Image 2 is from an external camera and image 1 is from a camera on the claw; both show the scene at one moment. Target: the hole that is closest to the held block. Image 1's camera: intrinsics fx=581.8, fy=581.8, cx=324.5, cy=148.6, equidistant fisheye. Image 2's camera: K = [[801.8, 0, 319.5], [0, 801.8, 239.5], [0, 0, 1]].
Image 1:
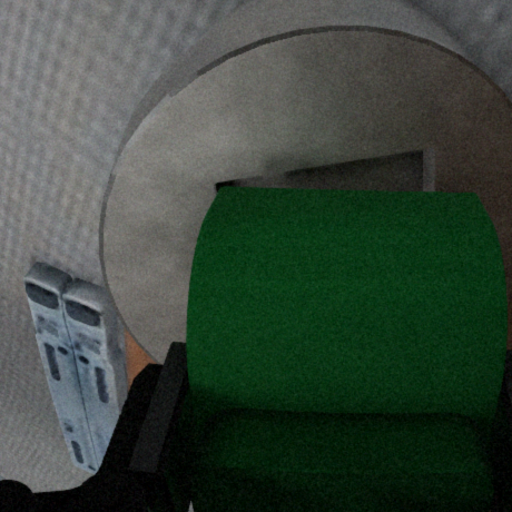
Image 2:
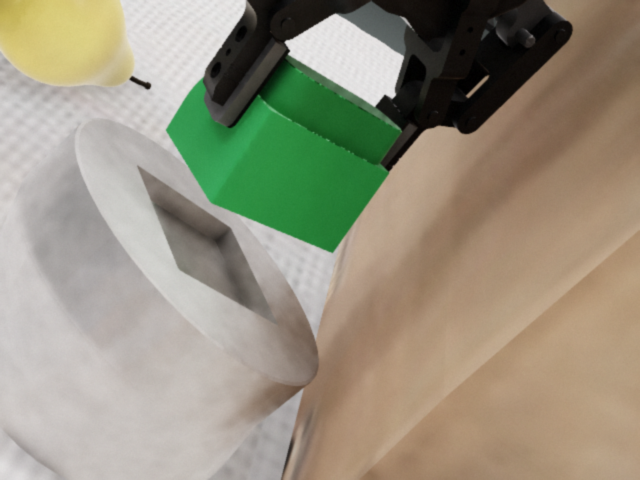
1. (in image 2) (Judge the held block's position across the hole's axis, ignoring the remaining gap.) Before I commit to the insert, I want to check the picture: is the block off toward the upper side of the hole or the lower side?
It's off toward the upper side in the picture.
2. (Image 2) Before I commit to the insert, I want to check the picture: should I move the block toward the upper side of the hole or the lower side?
Move it toward the lower side in the picture.
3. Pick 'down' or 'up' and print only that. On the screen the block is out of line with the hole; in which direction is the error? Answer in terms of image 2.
up
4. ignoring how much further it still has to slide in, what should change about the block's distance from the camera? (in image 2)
make it closer
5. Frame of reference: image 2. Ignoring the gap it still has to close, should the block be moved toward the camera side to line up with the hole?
Yes
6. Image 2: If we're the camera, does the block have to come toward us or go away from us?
toward us
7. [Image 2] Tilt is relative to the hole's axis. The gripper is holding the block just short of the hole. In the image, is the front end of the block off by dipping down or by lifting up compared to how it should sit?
down
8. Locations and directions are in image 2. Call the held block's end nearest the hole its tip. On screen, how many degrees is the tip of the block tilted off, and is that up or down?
15°, down
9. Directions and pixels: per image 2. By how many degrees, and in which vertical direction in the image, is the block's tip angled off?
15° down
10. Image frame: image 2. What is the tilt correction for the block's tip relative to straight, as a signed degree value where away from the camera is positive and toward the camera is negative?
-3°
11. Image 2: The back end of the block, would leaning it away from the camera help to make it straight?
Yes
